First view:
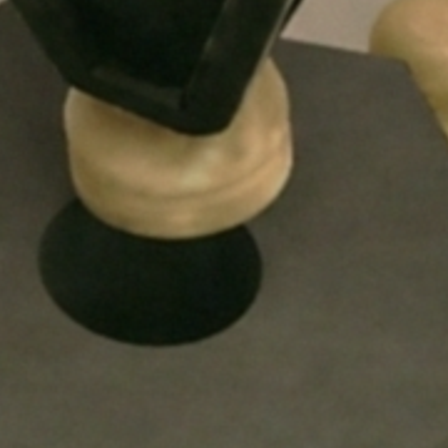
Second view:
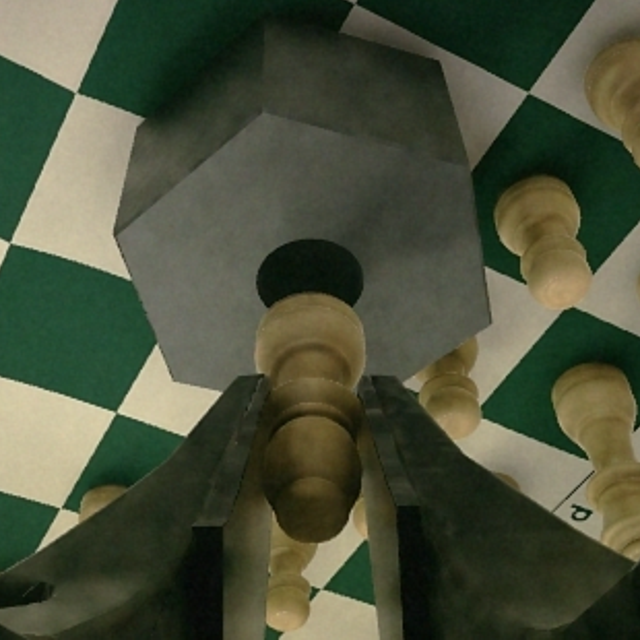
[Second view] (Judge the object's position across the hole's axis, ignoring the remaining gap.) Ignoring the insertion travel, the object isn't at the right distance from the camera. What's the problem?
It's too far from the camera.
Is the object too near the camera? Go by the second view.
No
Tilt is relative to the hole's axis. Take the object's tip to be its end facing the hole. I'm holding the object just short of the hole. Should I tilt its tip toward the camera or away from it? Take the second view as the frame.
Toward the camera.
